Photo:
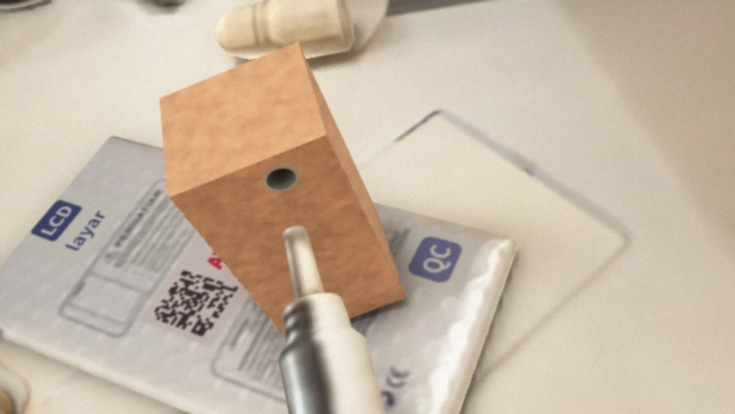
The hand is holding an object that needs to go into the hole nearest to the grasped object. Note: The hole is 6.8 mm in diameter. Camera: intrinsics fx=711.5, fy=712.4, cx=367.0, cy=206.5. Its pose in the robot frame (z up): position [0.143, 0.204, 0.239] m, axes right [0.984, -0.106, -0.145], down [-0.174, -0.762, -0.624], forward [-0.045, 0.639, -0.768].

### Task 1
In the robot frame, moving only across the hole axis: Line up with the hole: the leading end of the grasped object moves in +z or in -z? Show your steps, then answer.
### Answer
Move right ≈ -0.3 mm, along [0.99, 0.14, -0.08]
Move away from the camera ≈ 4.4 mm, along [-0.08, -0.01, -1.00]
z: -0.3 × -0.08 + 4.4 × -1.0 = -4.4 mm
=> -z

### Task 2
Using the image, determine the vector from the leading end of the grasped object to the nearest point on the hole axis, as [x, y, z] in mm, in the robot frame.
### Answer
[-0.6, -0.1, -4.4]

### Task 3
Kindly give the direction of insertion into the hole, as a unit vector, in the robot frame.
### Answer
[-0.14, 0.99, 0.00]

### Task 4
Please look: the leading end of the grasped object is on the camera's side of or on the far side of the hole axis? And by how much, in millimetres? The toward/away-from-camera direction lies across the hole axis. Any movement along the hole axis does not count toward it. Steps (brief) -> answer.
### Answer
Leading end at (294, 232), hole at (281, 179)
Gap along the axis ≈ 19.9 mm
Pushed straight in, it lands at (279, 165)
Its miss has a component of 13.7 px towards the camera
Scale that way ≈ 3.09 px/mm
Offset = 13.7 / 3.09 = 4.4 mm
=> camera's side, 4.4 mm

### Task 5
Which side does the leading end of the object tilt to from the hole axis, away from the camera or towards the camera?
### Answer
towards

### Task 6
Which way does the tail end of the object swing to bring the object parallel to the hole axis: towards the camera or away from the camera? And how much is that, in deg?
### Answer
towards, 11°
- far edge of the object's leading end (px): (296, 237)
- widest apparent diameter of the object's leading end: 25 px
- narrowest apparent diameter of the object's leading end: 12 px
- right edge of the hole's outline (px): (295, 175)
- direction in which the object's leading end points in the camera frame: [-0.25, -0.84, 0.49]
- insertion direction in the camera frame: [-0.24, -0.73, 0.64]
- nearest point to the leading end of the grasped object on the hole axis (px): (296, 245)
